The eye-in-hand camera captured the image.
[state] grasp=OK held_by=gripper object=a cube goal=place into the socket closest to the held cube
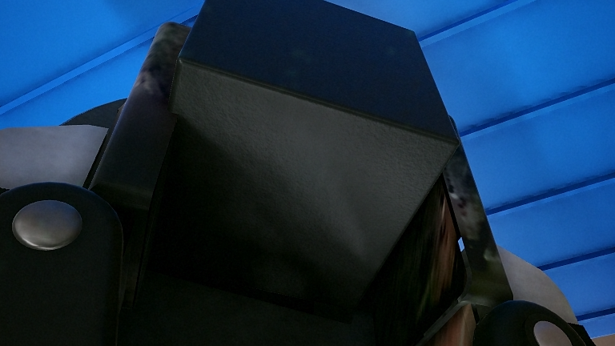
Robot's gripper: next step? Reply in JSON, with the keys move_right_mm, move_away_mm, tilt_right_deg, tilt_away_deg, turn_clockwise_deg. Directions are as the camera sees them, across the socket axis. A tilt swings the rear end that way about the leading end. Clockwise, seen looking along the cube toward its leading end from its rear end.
{"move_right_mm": -0.5, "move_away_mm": 0.0, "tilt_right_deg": 0, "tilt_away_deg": 0, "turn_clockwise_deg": 3}
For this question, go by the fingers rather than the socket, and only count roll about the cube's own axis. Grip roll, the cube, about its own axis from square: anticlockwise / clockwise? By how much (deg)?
1° clockwise
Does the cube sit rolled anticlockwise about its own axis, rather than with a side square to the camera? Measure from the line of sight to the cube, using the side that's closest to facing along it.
Yes
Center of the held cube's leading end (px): (259, 213)
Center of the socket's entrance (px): (255, 214)
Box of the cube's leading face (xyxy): [136, 133, 354, 312]
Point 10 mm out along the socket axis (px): (271, 173)
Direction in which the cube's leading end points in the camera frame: [-0.32, 0.75, 0.58]
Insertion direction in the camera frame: [-0.33, 0.75, 0.58]
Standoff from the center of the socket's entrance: 0.6 mm
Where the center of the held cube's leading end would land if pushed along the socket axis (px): (258, 215)
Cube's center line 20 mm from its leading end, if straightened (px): (292, 125)
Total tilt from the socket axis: 0°
